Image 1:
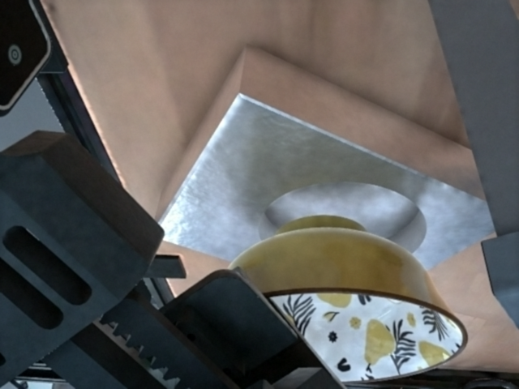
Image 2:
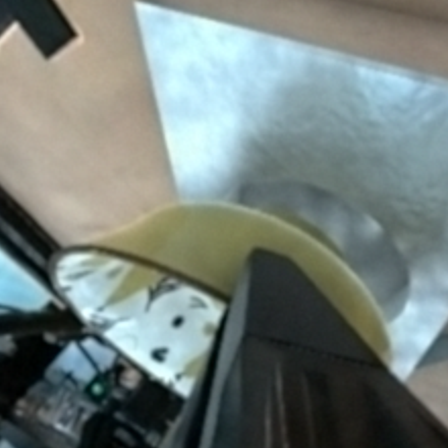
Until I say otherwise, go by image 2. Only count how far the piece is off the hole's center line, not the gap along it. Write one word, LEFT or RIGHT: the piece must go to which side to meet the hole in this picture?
RIGHT
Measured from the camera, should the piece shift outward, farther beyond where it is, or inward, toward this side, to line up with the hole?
Outward
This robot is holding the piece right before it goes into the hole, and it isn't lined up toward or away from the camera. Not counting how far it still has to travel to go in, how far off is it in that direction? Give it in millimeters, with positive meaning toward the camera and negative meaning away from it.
+6.7 mm
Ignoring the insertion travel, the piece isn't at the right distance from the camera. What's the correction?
Move it farther from the camera.
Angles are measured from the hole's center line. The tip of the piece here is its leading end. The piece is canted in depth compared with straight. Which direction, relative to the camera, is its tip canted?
Toward the camera
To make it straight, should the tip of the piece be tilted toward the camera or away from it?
The tip should be tilted 3° away from the camera.
